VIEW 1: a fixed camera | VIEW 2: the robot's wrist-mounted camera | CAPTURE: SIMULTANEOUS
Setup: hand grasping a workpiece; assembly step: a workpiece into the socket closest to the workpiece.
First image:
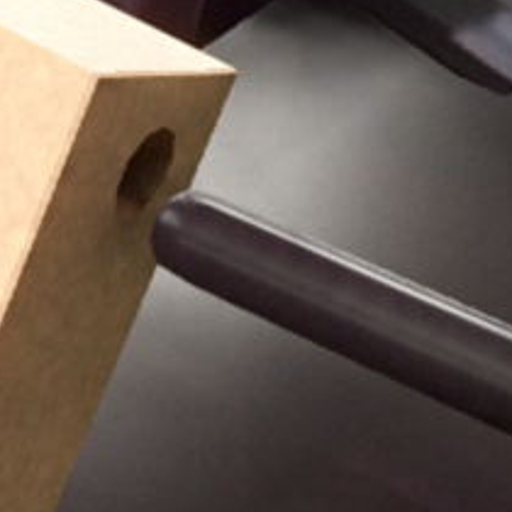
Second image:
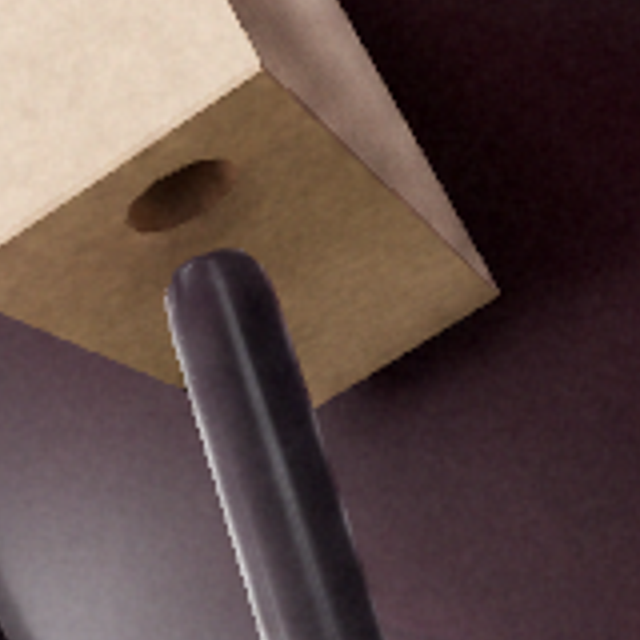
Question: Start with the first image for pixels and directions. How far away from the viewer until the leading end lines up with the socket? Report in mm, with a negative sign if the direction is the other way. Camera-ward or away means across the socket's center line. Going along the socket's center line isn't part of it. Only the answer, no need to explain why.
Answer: +0.6

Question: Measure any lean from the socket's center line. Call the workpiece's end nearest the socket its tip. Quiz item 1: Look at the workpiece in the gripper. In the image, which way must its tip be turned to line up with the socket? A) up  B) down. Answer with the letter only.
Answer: A

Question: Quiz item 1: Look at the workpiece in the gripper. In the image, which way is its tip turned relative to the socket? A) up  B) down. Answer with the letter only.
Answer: B

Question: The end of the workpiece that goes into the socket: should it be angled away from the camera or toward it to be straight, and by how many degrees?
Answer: Toward the camera, 10°

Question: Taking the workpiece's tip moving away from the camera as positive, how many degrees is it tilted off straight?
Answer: 10°

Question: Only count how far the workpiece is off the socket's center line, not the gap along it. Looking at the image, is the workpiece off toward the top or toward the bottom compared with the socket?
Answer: It's off toward the bottom of the image.

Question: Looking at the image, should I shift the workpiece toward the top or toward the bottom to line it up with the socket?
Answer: Shift it toward the top of the image.
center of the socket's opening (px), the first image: (145, 173)
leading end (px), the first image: (172, 226)
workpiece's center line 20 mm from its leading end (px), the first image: (343, 304)
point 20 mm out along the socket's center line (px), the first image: (319, 266)
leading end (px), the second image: (211, 270)
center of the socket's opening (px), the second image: (182, 196)
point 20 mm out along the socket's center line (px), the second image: (294, 411)
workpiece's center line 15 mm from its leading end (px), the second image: (262, 439)
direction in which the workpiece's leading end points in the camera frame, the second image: [-0.28, -0.92, 0.27]
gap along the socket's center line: 5.4 mm
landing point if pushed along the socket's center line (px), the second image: (182, 215)
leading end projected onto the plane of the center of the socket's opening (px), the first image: (127, 201)

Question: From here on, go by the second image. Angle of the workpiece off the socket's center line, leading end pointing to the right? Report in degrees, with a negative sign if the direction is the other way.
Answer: +9

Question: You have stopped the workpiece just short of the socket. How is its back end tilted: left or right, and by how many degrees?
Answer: Left, 9°
